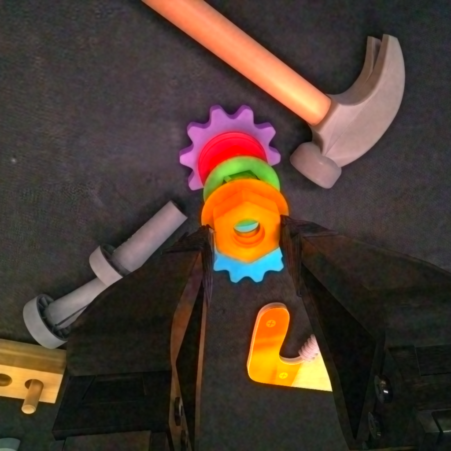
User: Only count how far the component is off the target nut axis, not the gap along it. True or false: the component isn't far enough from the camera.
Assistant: True
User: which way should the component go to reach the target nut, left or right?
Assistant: right
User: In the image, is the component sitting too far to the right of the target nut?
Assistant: No
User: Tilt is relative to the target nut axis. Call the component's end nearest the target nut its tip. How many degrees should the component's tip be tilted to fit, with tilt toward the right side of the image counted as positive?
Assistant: -4°
